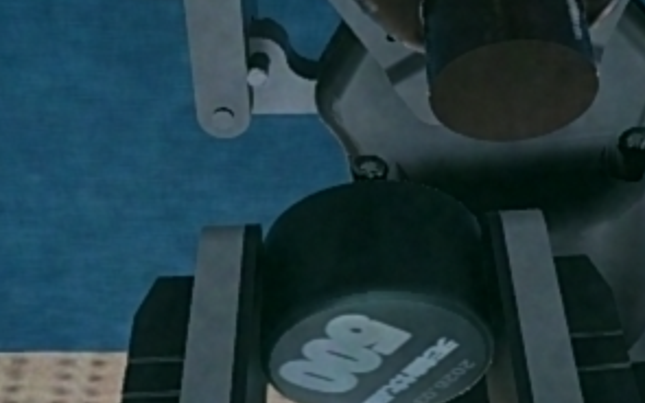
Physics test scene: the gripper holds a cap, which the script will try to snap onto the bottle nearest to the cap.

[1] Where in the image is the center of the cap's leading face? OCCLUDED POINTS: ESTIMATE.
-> (373, 249)

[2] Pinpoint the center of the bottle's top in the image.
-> (513, 94)

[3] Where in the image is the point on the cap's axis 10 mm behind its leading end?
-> (376, 318)

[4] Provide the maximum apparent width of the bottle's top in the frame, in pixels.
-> 171

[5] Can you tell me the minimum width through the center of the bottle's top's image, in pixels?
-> 102

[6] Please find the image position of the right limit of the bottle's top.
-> (599, 86)

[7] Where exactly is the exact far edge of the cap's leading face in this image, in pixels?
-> (383, 310)

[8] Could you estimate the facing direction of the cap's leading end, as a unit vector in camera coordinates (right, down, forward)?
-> [-0.08, -0.64, 0.76]

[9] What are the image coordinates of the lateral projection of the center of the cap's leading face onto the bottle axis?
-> (533, 231)

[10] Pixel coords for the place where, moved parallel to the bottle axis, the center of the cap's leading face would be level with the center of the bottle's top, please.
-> (369, 111)

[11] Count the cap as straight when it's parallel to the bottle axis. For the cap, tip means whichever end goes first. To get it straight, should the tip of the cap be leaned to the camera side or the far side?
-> Lean it 7° to the camera side.

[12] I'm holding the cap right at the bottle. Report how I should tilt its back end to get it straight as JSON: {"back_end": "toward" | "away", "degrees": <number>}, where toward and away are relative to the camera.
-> {"back_end": "away", "degrees": 7}

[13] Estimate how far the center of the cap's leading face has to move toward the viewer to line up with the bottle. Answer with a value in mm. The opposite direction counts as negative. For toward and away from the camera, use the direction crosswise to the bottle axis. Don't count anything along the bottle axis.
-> 1

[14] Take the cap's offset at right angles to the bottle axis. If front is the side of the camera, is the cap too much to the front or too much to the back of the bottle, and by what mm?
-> Too much to the back, 1 mm.
